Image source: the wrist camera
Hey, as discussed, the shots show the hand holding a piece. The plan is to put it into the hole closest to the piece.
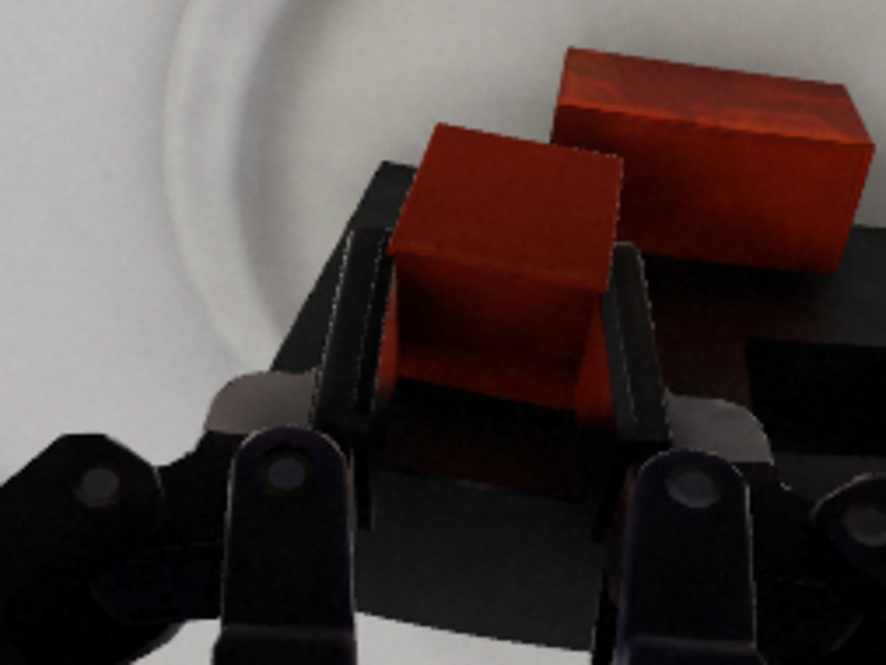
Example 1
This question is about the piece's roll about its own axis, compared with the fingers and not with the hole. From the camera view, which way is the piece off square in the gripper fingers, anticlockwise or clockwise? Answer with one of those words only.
clockwise
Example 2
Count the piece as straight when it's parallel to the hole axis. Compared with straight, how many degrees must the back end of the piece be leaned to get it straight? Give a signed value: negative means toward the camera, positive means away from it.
+11.2°
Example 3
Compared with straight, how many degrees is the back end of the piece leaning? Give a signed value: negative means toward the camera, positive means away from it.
-11.2°
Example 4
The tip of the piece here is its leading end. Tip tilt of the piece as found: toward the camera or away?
As found, the tip is tilted 11.2° away from the camera.
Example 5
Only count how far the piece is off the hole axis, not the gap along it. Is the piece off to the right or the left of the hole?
It's off to the right.
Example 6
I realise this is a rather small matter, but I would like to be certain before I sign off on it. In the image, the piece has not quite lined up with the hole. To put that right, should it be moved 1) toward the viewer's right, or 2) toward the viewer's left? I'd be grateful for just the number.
2
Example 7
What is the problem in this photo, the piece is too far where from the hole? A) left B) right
B
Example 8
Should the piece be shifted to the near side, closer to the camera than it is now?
No
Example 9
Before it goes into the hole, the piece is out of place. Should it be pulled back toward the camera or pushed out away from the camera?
Pushed out
